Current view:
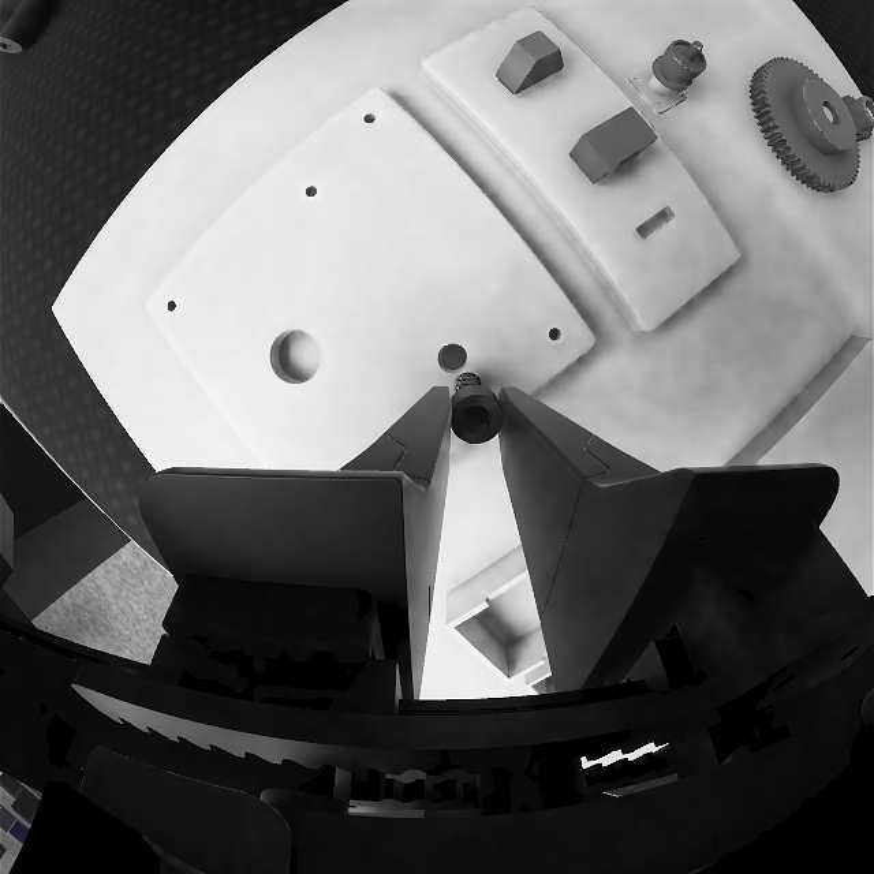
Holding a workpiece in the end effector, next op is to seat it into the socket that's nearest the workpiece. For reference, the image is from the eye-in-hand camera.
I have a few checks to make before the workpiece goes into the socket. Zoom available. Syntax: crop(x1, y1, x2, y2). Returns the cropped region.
crop(420, 300, 560, 440)
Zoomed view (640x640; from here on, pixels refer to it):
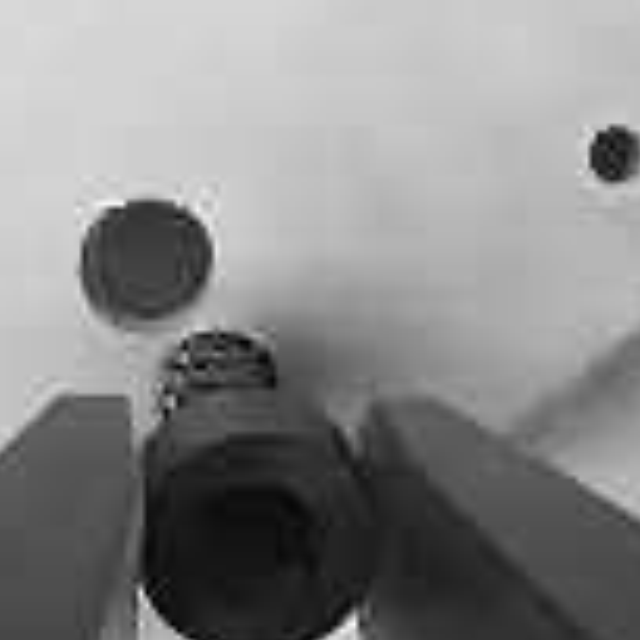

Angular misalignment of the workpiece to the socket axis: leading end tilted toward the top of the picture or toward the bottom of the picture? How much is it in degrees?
up, 10 degrees

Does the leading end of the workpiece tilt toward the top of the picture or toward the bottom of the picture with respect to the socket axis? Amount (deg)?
up, 10 degrees

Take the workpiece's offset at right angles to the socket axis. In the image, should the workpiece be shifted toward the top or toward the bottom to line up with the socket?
Toward the top

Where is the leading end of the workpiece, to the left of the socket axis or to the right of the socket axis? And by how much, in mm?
right, 4.3 mm

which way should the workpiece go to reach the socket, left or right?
left

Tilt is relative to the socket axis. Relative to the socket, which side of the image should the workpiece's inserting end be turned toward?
Right
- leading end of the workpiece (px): (215, 388)
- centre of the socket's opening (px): (149, 265)
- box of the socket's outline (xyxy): [80, 198, 216, 333]
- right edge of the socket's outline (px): (218, 266)
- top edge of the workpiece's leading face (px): (217, 326)
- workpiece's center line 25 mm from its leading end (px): (253, 528)
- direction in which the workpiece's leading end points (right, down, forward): [-0.02, -0.41, 0.91]

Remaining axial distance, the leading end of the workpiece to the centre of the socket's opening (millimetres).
Can't tell exactly when looking along the axis: probably 0 to 13 mm. A side view would settle it.
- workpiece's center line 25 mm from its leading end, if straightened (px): (234, 451)
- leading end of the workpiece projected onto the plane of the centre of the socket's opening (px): (214, 385)
